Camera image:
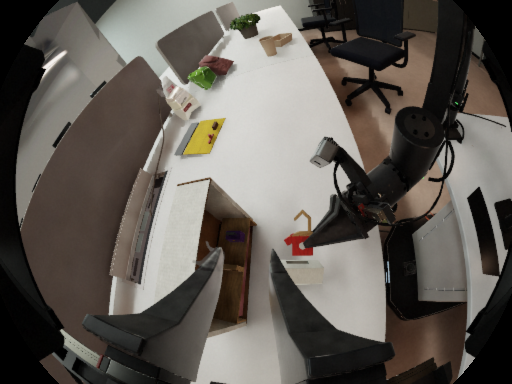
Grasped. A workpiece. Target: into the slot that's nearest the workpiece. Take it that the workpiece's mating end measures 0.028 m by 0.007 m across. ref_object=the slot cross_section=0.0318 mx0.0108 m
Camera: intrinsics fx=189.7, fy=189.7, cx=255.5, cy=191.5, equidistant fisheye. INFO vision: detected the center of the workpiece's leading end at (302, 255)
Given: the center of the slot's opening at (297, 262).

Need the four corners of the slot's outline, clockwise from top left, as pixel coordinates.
(285, 260), (307, 261), (309, 263), (286, 263)

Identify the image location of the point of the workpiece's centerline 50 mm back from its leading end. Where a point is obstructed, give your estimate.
(302, 218)

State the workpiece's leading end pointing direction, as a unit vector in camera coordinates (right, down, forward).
[0.04, 1.00, -0.01]

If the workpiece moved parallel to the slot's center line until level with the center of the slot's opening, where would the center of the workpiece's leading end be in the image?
(301, 264)

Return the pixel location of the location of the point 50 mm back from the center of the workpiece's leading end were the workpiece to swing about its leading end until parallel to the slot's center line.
(305, 218)

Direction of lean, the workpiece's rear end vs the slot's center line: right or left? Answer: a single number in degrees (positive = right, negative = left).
-5

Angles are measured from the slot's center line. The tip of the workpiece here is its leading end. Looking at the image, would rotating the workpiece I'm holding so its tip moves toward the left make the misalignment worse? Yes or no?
No

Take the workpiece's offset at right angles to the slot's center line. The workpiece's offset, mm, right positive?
6 mm

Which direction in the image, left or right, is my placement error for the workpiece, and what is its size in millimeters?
Right, 6 mm

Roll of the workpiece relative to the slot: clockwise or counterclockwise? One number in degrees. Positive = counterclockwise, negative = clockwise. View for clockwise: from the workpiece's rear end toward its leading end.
-12

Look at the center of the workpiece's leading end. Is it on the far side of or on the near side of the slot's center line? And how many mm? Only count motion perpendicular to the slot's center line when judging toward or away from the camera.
Unclear from this view: probably between 13 mm to the near side and 4 mm to the far side. A closer look or another angle would help.

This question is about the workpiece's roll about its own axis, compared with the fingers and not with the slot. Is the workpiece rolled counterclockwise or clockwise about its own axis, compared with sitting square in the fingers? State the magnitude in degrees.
Clockwise, 1 deg
